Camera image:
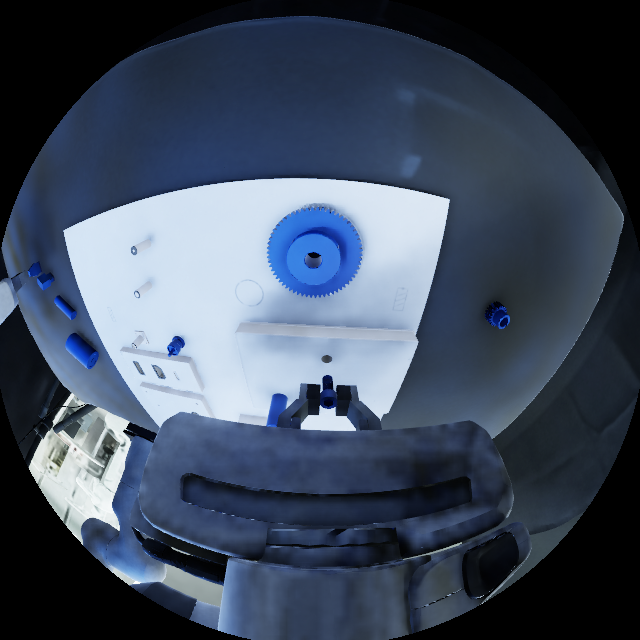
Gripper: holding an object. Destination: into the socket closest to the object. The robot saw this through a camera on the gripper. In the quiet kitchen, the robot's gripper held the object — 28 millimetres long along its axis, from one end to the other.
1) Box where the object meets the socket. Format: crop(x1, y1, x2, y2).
crop(280, 330, 380, 430)
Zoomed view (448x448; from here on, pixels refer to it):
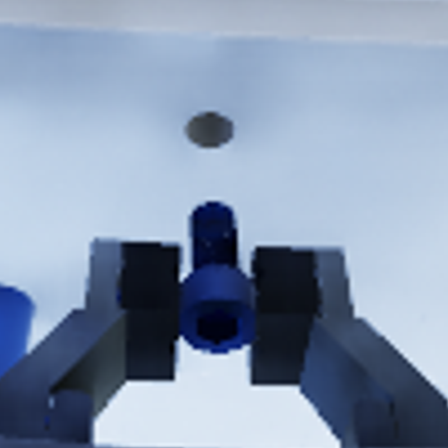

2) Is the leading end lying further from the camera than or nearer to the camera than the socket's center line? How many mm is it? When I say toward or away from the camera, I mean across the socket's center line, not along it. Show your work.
Leading end at [212, 217], socket at [209, 131]
Gap along the axis ≈ 14.9 mm
Pushed straight in, it lands at [212, 158]
Its miss has a component of 27.5 px further from the camera
Scale that way ≈ 3.82 px/mm
Offset = 27.5 / 3.82 = 7.2 mm
=> Further, 7.2 mm

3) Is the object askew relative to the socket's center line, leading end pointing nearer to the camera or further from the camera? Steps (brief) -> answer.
Leading end at [212, 217]
20 mm back along its center line: [214, 292]
If it were straight, that would be at [212, 306]
The difference has a component of 12.3 px nearer to the camera
At about 3.62 px/mm, that's 12.3 / 3.62 = 3.4 mm
Its tail end leans asin(3.4 / 20) = 10° that way, so its leading end points further from the camera
=> Further
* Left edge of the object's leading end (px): [188, 217]
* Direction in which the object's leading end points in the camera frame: [0.01, -0.40, 0.92]
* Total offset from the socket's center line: 7.2 mm
